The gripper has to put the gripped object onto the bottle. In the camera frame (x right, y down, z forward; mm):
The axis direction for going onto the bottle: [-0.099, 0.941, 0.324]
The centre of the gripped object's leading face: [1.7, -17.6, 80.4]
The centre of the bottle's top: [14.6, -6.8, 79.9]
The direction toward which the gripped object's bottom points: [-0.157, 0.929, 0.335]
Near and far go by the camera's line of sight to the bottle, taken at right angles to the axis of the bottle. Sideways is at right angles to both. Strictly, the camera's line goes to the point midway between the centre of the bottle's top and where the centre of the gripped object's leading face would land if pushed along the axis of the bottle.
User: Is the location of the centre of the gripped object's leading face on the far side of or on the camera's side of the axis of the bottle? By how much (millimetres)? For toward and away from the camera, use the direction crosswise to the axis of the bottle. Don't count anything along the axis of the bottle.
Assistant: 2.3 mm to the far side

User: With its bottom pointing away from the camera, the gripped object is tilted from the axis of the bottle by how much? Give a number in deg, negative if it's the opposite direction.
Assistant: 0

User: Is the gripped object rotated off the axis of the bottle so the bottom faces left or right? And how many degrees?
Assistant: 3° left

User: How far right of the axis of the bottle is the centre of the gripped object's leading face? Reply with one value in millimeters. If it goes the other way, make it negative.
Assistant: -14.2
